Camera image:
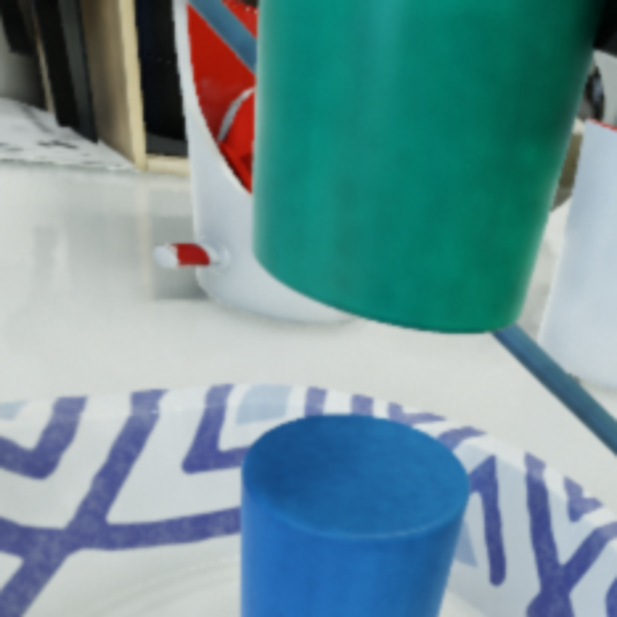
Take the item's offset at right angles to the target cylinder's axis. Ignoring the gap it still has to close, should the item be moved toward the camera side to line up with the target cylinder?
No
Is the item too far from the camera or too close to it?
Too close to the camera, by 3 mm.
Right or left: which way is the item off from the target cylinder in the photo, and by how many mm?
Right, 1 mm
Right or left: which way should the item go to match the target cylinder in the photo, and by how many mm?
Left, 1 mm
